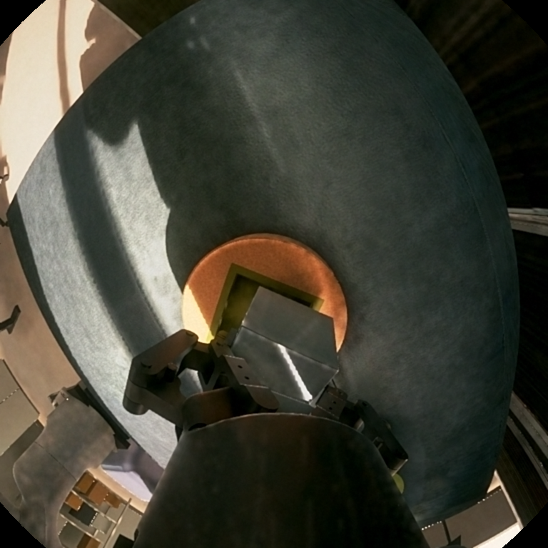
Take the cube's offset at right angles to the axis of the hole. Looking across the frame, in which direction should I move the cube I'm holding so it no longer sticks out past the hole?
To the left.

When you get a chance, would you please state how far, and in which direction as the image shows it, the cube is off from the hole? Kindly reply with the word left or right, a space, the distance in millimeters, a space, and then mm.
right 20 mm

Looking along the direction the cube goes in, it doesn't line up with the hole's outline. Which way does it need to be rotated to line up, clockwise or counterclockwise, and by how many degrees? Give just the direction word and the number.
counterclockwise 2

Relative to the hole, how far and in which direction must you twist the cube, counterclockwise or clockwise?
Twist it 2° counterclockwise.
